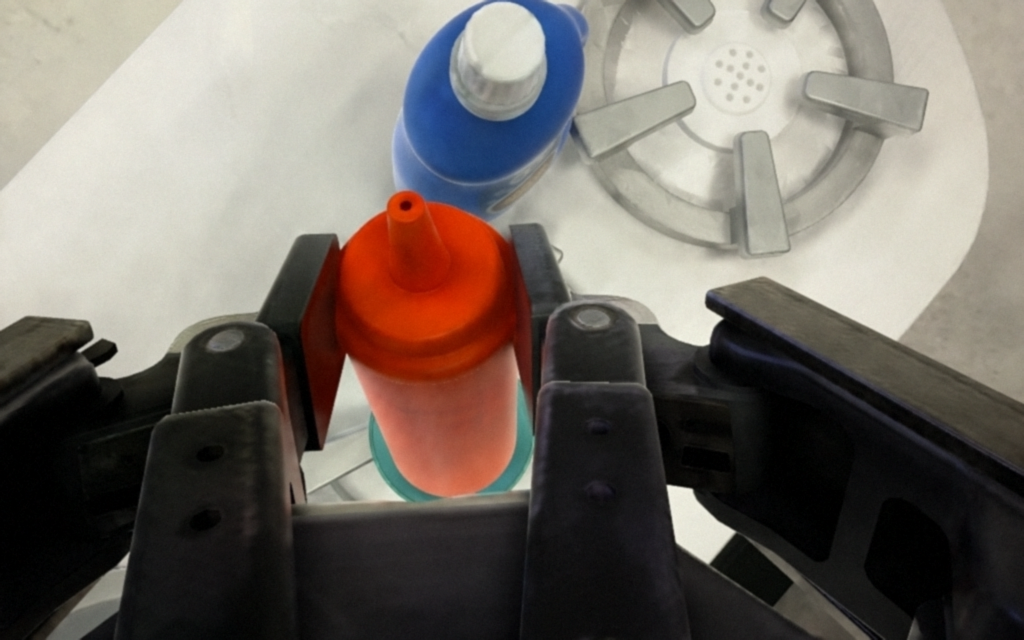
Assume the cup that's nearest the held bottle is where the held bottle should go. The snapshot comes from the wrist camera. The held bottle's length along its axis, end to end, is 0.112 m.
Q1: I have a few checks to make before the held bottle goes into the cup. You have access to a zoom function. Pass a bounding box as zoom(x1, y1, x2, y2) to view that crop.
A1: zoom(230, 70, 800, 640)
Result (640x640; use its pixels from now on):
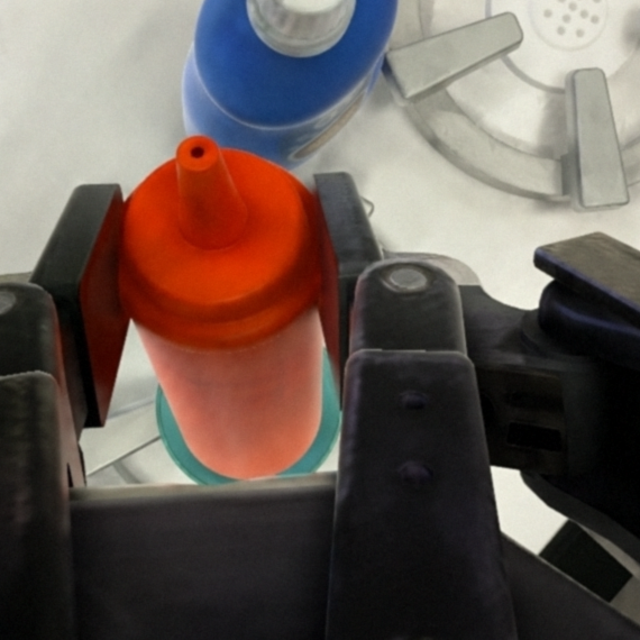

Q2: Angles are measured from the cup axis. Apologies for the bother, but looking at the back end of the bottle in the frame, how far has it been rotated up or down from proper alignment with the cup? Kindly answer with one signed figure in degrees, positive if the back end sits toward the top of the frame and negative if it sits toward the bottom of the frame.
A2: +26.5°

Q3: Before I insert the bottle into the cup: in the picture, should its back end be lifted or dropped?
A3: Dropped

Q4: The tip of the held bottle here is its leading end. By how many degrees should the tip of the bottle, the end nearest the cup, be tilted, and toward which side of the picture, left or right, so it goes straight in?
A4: 4.3° to the left

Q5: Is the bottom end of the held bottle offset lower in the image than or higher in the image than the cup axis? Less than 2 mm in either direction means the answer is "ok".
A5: ok

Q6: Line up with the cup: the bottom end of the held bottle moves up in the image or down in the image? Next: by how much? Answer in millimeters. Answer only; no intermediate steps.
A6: 0.4 mm down
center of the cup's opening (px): [250, 405]
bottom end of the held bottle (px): [250, 410]
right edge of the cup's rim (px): [340, 404]
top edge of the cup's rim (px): [250, 315]
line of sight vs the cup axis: 8.5 degrees
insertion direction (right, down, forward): [-0.09, -0.01, 1.00]

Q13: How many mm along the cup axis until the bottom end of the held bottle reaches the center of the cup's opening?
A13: Can't tell exactly from nearly end-on: about 0 to 22 mm. A look from the side would help.
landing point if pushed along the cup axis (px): [249, 403]
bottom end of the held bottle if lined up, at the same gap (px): [251, 412]
